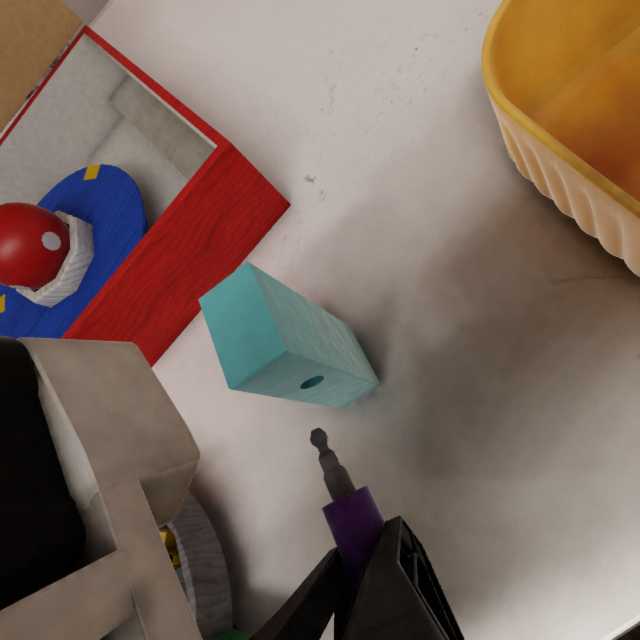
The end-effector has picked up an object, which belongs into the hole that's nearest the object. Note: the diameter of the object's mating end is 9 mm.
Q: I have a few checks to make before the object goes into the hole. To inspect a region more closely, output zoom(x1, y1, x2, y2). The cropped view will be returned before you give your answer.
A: zoom(190, 340, 390, 540)
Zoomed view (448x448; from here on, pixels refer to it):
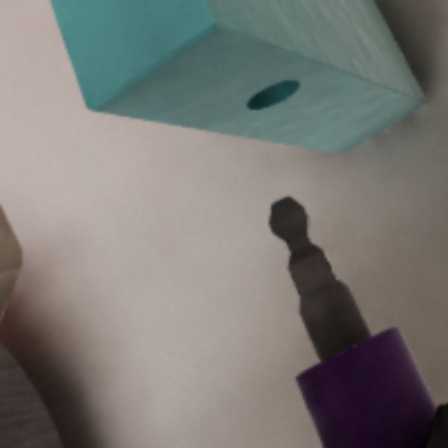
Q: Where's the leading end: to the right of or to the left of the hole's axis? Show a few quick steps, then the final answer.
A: Leading end at (280, 200), hole at (273, 95)
Gap along the axis ≈ 20.2 mm
Pushed straight in, it lands at (235, 94)
Its miss has a component of 34.5 px to the left
Scale that way ≈ 5.57 px/mm
Offset = 34.5 / 5.57 = 6.2 mm
Answer: left
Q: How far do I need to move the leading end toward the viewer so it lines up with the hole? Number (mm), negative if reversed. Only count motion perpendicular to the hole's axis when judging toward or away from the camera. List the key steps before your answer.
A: Leading end at (280, 200), hole at (273, 95)
Gap along the axis ≈ 20.2 mm
Pushed straight in, it lands at (235, 94)
Its miss has a component of 15.7 px toward the viewer
Scale that way ≈ 1.87 px/mm
Offset = 15.7 / 1.87 = 8.4 mm
Answer: -8.4
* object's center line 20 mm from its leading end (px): (332, 318)
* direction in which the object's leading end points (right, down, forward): [-0.41, -0.82, 0.39]
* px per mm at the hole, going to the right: 5.4
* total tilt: 3 degrees
